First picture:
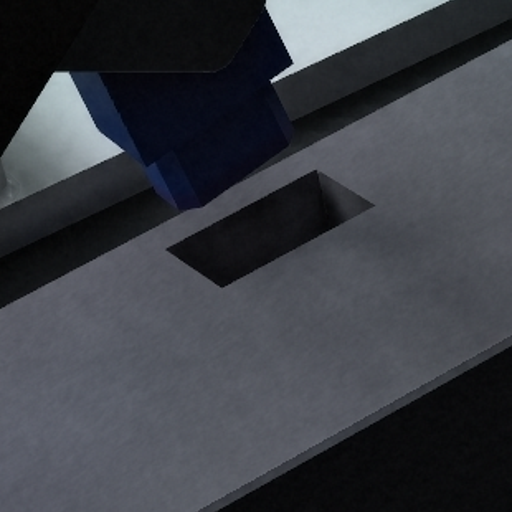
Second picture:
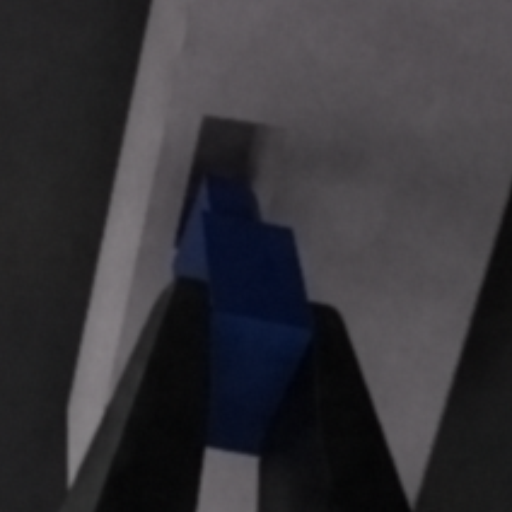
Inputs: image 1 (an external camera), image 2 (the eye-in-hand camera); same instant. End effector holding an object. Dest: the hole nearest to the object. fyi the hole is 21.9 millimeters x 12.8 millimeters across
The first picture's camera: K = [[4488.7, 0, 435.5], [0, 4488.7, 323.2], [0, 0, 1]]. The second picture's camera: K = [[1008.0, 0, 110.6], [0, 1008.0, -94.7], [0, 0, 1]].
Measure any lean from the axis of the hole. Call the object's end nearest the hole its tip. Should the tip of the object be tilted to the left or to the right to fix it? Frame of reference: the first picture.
The tip should be tilted to the left.
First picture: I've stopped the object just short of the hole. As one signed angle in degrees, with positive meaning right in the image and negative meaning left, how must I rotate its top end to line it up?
10°
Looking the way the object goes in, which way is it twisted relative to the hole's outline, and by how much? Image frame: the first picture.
Clockwise, 3°
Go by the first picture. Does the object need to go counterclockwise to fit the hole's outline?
Yes
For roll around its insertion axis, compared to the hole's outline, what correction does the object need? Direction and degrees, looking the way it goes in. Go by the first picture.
Counterclockwise 3°
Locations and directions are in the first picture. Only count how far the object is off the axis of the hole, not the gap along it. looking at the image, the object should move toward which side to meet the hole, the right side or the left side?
the right side
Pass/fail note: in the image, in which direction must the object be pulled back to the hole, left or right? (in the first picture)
Right
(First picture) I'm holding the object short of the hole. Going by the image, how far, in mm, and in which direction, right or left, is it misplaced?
3 mm, left
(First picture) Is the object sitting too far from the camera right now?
Yes
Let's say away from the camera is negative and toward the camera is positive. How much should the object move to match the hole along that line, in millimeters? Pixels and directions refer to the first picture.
+2 mm
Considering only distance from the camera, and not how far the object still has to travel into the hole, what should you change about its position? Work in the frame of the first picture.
Move it closer to the camera
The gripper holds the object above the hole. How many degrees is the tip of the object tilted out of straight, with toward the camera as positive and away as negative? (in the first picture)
-4°
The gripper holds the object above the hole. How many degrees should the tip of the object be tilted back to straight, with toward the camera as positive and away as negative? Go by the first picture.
+4°
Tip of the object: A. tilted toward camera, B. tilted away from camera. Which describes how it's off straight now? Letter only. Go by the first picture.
B
